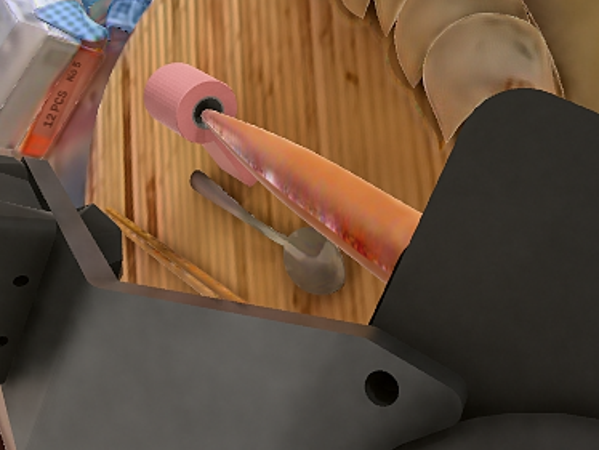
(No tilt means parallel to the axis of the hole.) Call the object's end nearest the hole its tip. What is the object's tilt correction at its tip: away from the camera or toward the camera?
The tip needs 6° toward the camera.
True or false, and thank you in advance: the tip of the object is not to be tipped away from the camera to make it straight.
True
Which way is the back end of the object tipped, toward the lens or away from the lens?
Toward the lens
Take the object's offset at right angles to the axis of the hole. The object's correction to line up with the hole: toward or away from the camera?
Away
